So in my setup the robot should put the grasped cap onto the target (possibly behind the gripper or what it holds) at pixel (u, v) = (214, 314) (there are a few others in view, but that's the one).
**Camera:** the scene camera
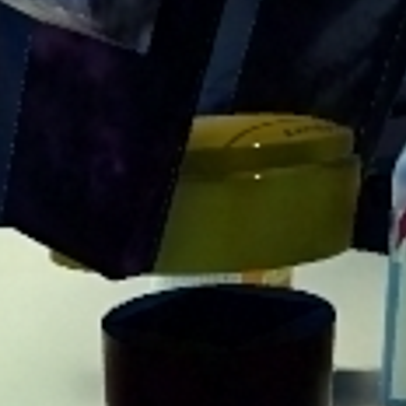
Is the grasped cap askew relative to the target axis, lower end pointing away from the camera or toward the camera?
Toward
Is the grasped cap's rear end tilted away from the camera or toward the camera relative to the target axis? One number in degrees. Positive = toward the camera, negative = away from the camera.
-5
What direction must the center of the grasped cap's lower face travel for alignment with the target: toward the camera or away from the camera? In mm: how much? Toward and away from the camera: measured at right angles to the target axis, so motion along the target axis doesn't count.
Toward, 1.4 mm
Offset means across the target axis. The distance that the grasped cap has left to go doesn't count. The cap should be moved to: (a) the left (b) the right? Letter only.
b
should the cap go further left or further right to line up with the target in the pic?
further right
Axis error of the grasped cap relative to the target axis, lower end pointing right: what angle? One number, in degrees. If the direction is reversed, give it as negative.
-1
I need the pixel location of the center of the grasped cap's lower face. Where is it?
(194, 248)
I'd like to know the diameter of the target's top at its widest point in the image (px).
236 px
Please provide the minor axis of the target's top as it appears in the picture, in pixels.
69 px
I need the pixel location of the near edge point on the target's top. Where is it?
(216, 353)
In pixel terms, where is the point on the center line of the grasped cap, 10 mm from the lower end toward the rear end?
(195, 173)
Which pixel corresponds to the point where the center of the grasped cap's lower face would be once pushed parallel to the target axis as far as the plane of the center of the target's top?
(195, 312)
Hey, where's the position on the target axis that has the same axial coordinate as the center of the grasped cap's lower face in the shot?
(214, 250)
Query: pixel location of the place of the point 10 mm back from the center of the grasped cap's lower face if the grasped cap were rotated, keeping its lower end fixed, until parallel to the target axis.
(193, 174)
